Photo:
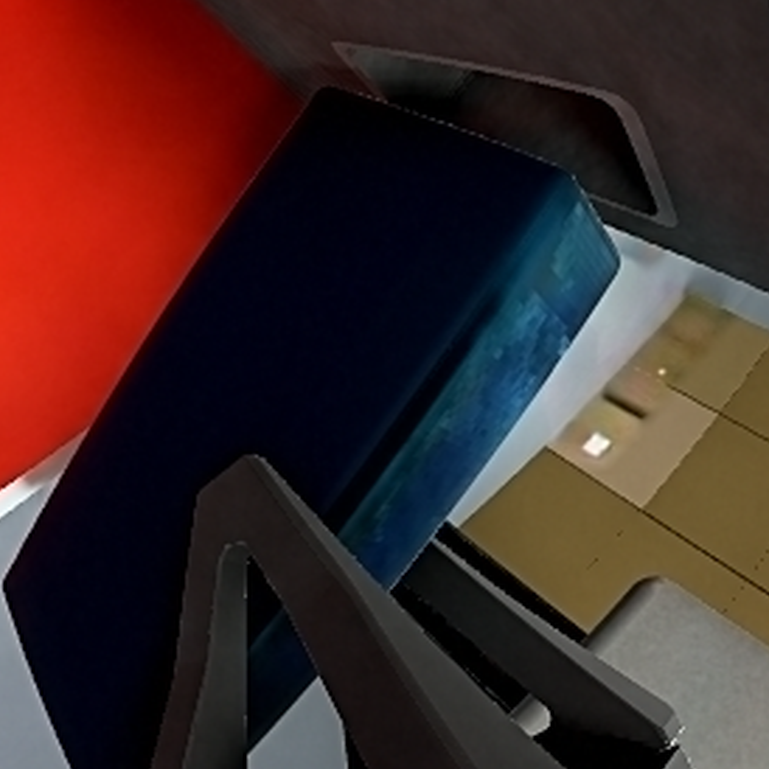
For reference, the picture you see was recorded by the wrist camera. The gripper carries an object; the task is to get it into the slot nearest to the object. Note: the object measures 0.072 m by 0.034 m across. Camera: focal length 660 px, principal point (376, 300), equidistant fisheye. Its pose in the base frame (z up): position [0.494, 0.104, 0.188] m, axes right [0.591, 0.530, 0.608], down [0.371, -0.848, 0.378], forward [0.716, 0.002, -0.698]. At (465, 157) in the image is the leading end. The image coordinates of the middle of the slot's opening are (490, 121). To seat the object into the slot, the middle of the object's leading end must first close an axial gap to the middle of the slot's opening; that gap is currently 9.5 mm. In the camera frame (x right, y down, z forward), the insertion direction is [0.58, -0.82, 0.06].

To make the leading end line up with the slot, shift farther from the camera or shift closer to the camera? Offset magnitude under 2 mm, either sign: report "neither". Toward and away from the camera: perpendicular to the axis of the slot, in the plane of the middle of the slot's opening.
neither
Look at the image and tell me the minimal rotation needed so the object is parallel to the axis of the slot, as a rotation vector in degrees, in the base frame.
[-3, 0, -3]
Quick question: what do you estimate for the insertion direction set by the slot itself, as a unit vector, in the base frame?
[0.08, 1.00, 0.00]
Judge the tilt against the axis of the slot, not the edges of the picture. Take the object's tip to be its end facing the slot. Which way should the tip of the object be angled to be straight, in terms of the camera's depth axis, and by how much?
Away from the camera, 4°
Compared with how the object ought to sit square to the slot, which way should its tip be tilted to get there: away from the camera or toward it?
Away from the camera
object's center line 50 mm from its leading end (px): (324, 358)
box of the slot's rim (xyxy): [340, 46, 662, 220]
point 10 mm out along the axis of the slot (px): (463, 158)
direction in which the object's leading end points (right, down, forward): [0.57, -0.82, -0.01]
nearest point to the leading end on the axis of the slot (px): (465, 156)
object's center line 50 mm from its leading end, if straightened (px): (322, 359)
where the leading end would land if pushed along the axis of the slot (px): (490, 122)
